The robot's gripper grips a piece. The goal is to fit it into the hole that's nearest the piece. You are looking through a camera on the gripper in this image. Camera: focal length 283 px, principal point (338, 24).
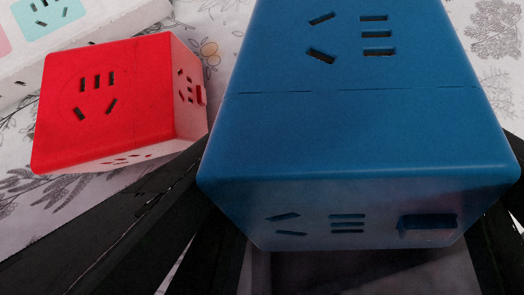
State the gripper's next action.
Tilt the piece's back end 9° away from the viewer, pivoting on its leading end. Roll it 13° anticlockwise, as seen from its back end. Move the piece 3.5 mm to the left. Then guide it straight in.

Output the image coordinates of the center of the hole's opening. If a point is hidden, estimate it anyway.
(342, 172)

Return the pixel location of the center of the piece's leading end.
(350, 154)

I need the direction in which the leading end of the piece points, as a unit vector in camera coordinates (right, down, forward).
[0.03, 0.75, 0.66]

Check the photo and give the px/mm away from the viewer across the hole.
2.4

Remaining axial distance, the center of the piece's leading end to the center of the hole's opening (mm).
9.5 mm

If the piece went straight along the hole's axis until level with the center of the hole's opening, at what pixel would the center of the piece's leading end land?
(351, 169)

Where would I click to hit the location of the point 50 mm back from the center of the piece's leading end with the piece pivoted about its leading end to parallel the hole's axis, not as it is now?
(349, 52)
